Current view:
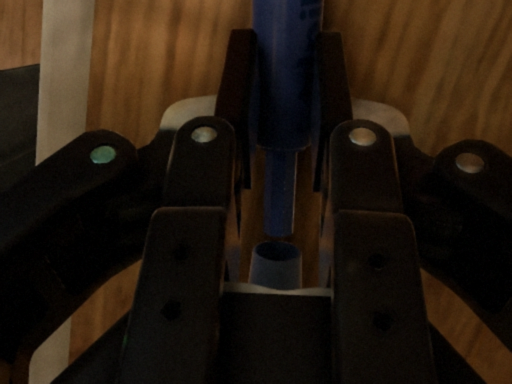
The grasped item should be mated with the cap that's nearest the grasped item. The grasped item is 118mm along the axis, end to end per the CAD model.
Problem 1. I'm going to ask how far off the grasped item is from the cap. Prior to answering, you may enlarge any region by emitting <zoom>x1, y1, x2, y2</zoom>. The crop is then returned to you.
<zoom>230, 140, 400, 310</zoom>
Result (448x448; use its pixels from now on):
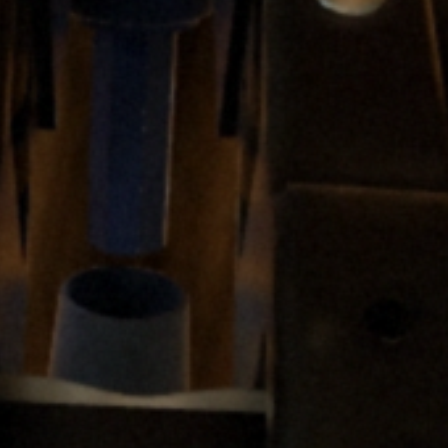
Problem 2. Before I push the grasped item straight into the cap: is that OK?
No. Move the grasped item 2 mm away from the viewer. Then slide it straight in.
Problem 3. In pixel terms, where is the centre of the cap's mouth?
[124, 291]
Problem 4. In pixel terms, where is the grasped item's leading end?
[127, 239]
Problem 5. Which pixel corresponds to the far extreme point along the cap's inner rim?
[126, 267]
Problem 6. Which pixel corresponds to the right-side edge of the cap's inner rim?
[183, 296]
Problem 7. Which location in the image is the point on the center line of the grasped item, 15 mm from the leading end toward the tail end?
[132, 111]
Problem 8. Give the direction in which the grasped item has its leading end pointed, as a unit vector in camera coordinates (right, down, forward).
[-0.02, 0.94, 0.33]
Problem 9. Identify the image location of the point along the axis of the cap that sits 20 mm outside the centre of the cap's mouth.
[136, 126]
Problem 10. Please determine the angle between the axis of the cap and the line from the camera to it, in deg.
64
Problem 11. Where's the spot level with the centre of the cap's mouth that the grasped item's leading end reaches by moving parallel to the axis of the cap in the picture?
[123, 298]
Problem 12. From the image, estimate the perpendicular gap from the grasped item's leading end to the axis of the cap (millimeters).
2
